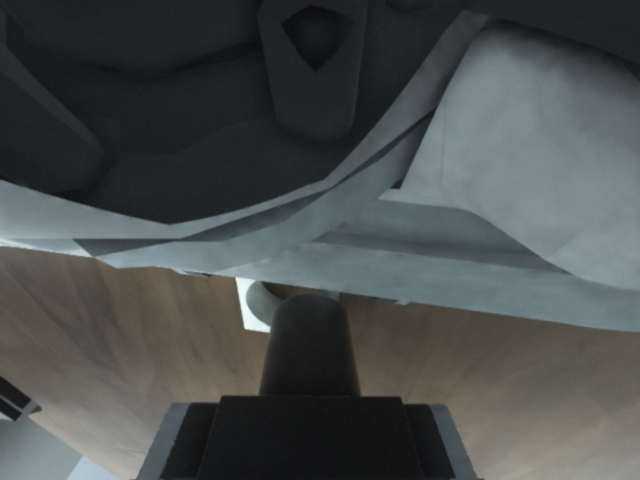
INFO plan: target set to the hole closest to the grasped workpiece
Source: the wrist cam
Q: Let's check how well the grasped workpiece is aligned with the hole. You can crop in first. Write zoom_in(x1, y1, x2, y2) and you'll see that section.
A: zoom_in(160, 150, 490, 480)
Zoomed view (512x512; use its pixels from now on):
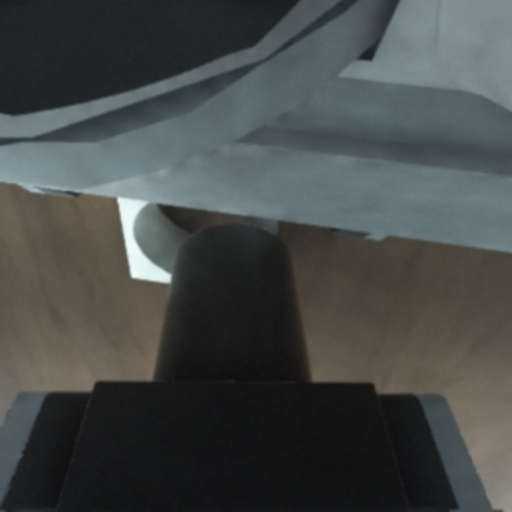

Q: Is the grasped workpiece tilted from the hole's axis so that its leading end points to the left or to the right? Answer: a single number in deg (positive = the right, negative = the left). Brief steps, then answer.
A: Leading end at (234, 268)
50 mm back along its center line: (231, 463)
If it were straight, that would be at (194, 473)
The difference has a component of 31.8 px to the right
At about 5.03 px/mm, that's 31.8 / 5.03 = 6.3 mm
Its tail end leans asin(6.3 / 50) = 7° that way, so its leading end points to the left
So: -7

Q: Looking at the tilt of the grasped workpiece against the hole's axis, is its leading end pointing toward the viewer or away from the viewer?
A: away

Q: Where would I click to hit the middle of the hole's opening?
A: (197, 243)

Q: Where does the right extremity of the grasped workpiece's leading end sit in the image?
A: (292, 276)

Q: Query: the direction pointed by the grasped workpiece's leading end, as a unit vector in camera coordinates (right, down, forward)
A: [-0.02, -0.49, 0.87]

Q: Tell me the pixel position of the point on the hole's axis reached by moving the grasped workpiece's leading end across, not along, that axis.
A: (192, 259)

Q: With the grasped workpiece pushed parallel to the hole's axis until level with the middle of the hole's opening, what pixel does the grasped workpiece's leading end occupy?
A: (237, 251)

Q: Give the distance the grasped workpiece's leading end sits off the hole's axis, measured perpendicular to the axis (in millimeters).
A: 12.6 mm
